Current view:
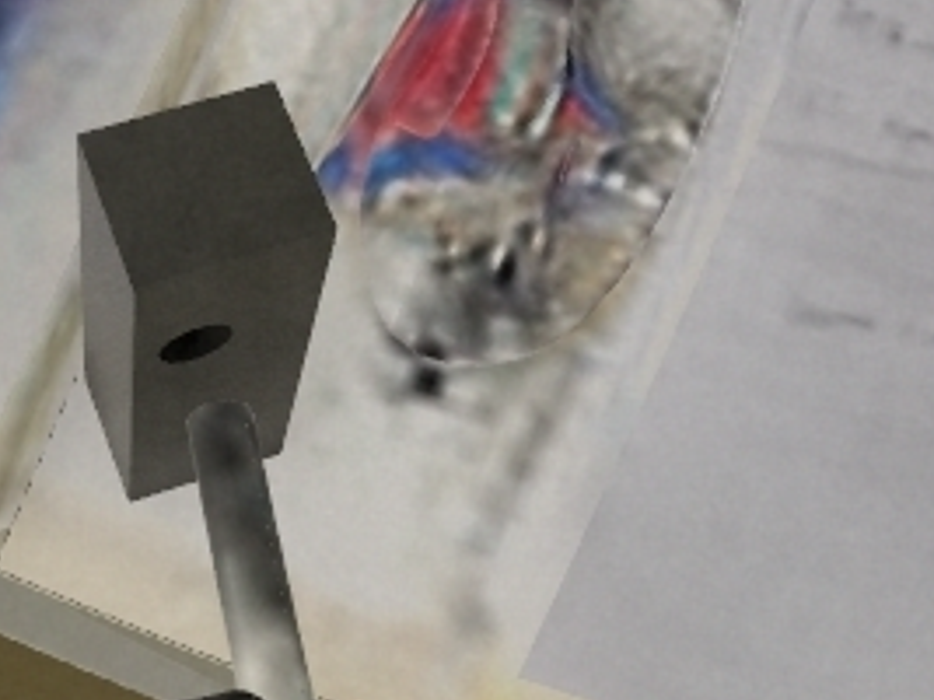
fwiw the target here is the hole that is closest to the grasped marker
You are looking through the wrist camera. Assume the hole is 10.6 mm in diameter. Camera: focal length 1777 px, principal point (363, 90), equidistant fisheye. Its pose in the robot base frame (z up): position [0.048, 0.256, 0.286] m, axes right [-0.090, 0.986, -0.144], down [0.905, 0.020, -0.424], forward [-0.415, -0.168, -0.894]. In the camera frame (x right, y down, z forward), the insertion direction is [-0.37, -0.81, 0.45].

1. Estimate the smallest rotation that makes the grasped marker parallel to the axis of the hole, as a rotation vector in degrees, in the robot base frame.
[-4, 9, 8]

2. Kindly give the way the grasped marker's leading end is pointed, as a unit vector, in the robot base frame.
[-0.93, -0.32, -0.17]

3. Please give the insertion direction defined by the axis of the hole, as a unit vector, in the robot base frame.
[-0.89, -0.46, 0.00]

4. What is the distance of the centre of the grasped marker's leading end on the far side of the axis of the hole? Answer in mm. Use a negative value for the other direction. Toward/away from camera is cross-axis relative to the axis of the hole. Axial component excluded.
+2.4

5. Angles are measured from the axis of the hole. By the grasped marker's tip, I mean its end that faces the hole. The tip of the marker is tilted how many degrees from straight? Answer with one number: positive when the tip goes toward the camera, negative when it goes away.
-9°

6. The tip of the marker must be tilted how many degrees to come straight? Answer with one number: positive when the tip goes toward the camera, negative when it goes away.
+9°

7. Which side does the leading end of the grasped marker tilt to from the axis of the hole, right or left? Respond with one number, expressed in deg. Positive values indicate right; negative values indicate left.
+9

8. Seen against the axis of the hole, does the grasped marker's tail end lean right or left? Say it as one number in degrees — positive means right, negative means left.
-9

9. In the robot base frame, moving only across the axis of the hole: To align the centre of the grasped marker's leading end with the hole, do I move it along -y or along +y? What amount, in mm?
+y, 0.7 mm

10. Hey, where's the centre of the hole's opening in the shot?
(196, 344)

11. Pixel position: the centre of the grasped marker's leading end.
(219, 413)

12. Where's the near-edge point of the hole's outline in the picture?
(191, 330)

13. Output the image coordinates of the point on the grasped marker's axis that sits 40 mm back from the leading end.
(276, 694)

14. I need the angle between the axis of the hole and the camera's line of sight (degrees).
69°

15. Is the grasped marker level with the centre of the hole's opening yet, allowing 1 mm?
no

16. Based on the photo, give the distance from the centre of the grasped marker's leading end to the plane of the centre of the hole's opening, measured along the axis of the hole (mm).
9.5 mm

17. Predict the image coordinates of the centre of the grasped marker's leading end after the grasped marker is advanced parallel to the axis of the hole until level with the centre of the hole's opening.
(195, 351)

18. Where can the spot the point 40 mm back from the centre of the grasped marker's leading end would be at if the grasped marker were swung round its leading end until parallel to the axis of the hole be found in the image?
(328, 690)
